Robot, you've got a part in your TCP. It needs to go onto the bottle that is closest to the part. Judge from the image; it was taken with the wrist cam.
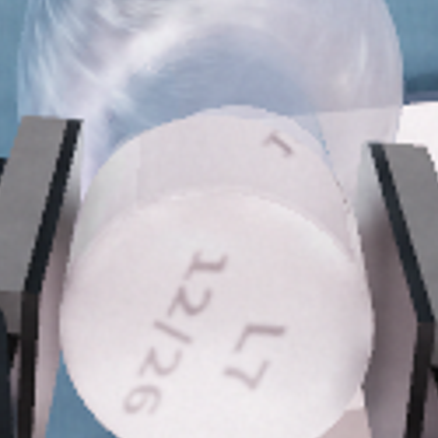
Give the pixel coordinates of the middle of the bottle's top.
(233, 205)

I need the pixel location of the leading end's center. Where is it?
(215, 247)

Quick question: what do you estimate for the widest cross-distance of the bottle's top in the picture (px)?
217 px

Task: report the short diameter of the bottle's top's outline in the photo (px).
195 px

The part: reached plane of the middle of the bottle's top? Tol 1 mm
No

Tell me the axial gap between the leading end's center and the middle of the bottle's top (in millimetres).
11 mm

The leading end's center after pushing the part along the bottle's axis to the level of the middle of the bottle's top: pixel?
(209, 200)

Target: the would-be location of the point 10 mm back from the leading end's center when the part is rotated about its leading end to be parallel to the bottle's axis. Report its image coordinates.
(222, 298)
